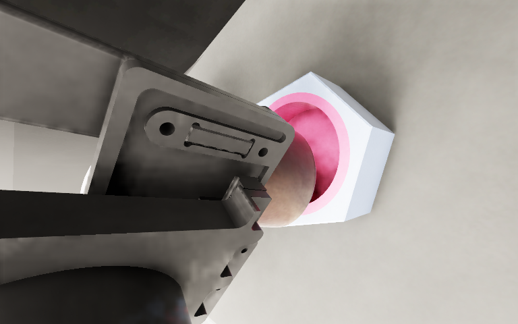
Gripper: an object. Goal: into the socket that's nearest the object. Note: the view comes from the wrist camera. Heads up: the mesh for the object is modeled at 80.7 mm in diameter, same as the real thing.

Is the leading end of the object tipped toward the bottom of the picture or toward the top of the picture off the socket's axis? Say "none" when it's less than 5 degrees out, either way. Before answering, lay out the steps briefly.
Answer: Leading end at (276, 176)
10 mm back along its center line: (267, 175)
If it were straight, that would be at (268, 176)
The difference has a component of 1.7 px toward the top of the picture
At about 1.26 px/mm, that's 1.7 / 1.26 = 1.3 mm
Its tail end leans asin(1.3 / 10) = 7° that way, so its leading end points toward the bottom of the picture
=> Down
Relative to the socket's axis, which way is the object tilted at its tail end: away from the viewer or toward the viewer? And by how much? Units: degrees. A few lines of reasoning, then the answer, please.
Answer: If it were straight, the object would be seen about 40° from end-on
It's seen about 46° from end-on
Its tail end leans 46 - 40 = 6° away from the viewer, so its leading end points toward the viewer
=> Away, 6 degrees
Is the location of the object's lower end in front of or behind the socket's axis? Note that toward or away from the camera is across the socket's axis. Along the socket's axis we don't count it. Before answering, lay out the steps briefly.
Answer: Leading end at (276, 176), socket at (290, 154)
Gap along the axis ≈ 9.1 mm
Pushed straight in, it lands at (283, 176)
Its miss has a component of 7.2 px away from the viewer
Scale that way ≈ 0.94 px/mm
Offset = 7.2 / 0.94 = 7.7 mm
=> Behind
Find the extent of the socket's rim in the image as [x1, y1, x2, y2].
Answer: [254, 101, 339, 205]
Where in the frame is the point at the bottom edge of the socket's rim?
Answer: (290, 205)
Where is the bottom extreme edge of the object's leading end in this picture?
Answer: (270, 226)
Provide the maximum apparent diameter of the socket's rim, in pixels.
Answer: 105 px
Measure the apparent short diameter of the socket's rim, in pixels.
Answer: 84 px
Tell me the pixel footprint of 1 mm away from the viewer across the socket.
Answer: 1.0
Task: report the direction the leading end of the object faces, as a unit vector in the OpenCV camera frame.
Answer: [0.76, 0.16, 0.63]
